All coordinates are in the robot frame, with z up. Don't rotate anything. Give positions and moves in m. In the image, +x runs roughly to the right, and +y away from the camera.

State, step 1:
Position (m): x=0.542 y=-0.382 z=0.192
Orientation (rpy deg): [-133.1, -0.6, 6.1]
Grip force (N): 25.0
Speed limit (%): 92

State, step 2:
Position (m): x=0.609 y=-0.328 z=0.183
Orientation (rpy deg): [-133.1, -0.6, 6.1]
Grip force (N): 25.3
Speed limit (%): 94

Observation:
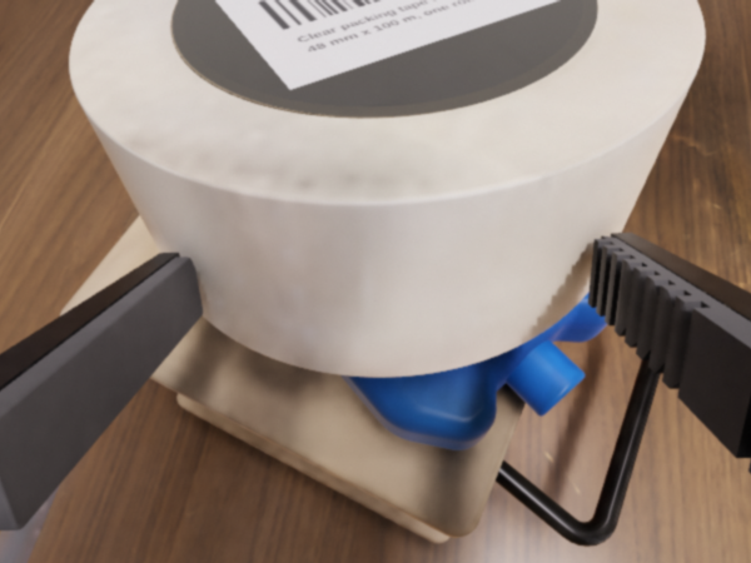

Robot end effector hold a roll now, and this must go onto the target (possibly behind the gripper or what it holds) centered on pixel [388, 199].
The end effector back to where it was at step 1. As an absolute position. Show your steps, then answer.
Now at x=0.609 y=-0.328 z=0.183
Move by x=-0.067 y=-0.054 z=0.009
x: 0.609 - 0.067 = 0.542
y: -0.328 - 0.054 = -0.382
z: 0.183 + 0.009 = 0.192
Final answer: x=0.542 y=-0.382 z=0.192

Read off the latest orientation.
[-133.1, -0.6, 6.1]

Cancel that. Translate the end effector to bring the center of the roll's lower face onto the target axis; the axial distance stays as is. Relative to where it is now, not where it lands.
x=0.000 y=0.006 z=0.000
